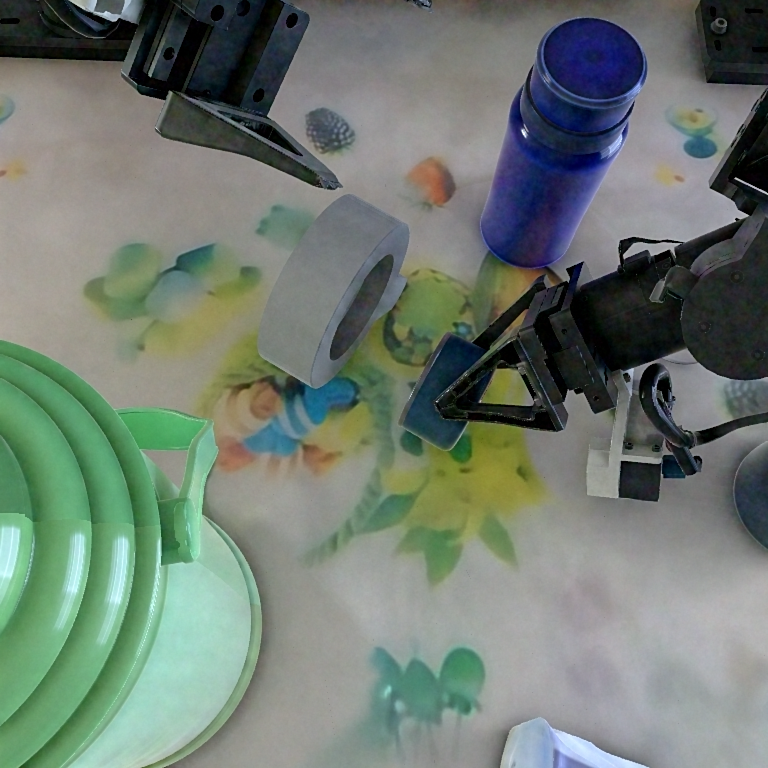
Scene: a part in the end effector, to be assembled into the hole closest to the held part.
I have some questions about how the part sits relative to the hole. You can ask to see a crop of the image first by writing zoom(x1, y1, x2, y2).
zoom(290, 200, 540, 450)
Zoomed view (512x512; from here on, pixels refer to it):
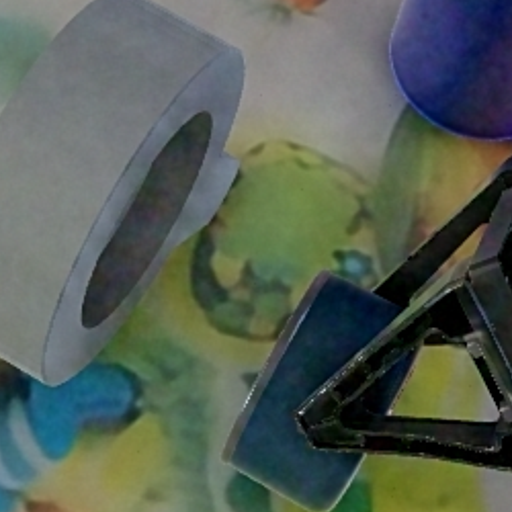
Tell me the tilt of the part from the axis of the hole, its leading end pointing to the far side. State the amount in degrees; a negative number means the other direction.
-3
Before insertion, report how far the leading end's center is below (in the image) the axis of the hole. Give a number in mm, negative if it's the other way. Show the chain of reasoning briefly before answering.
Leading end at (270, 363), hole at (147, 221)
Gap along the axis ≈ 50.5 mm
Pushed straight in, it lands at (137, 285)
Its miss has a component of 61.0 px toward the bottom of the picture
Scale that way ≈ 3.17 px/mm
Offset = 61.0 / 3.17 = 19.2 mm
=> 19.2
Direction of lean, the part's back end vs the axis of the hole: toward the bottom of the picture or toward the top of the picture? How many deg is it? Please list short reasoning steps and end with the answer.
Leading end at (270, 363)
10 mm back along its center line: (297, 378)
If it were straight, that would be at (297, 379)
The difference has a component of 0.9 px toward the top of the picture
At about 3.11 px/mm, that's 0.9 / 3.11 = 0.3 mm
Its back end leans asin(0.3 / 10) = 2° that way, so its leading end points toward the bottom of the picture
=> up, 2 deg
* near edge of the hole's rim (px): (125, 205)
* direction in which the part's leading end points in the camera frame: [-0.87, -0.48, 0.09]
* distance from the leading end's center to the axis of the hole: 40.9 mm
